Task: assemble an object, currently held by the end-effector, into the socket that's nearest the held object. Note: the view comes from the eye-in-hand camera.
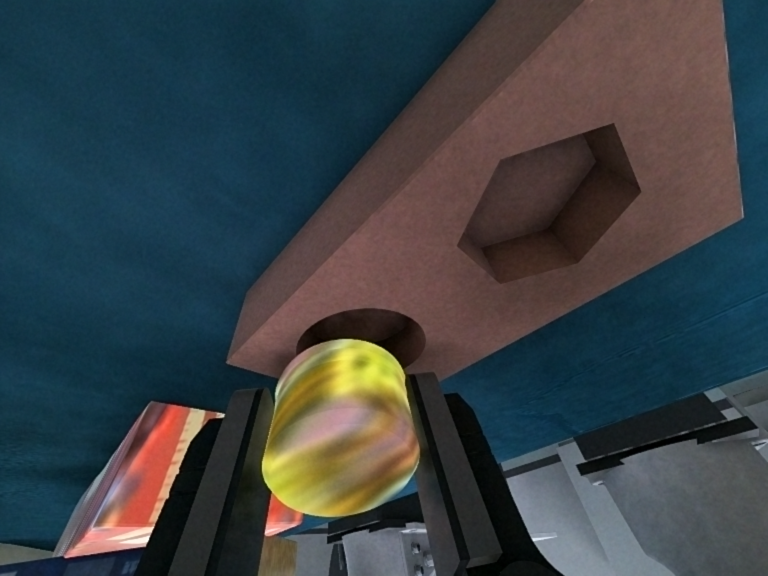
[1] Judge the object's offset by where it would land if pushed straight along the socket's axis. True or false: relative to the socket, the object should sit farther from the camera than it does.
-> False
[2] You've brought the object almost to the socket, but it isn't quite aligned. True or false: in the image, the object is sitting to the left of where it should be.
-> True
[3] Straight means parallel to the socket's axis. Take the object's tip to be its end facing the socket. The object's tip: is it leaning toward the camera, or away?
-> away
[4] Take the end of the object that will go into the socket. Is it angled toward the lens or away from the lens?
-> Away from the lens
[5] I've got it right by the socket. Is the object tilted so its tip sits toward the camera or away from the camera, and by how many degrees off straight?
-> Tip away from the camera, 20°
